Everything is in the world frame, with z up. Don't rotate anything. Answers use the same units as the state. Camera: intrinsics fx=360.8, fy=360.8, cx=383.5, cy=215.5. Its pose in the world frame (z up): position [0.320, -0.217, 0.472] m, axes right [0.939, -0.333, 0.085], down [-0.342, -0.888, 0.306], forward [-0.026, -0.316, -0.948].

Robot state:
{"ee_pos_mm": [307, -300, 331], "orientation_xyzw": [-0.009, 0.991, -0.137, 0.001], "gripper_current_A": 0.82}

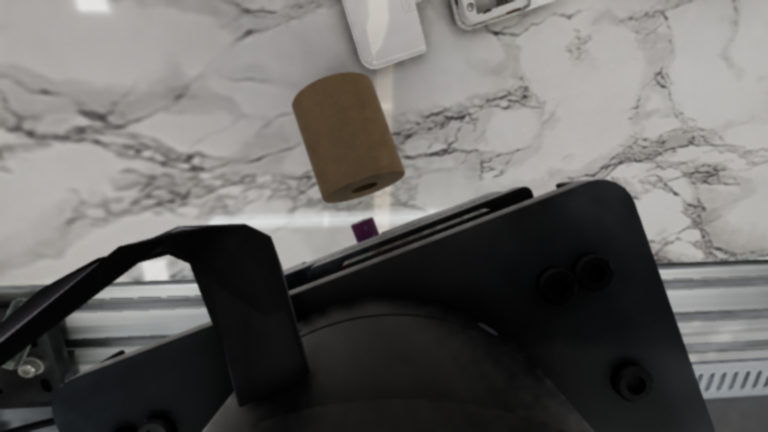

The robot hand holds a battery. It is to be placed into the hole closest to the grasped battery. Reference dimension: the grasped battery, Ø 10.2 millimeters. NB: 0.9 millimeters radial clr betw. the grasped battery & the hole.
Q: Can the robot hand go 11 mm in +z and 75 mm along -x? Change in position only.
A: [-75, 0, 11]
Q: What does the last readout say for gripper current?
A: 0.82 A
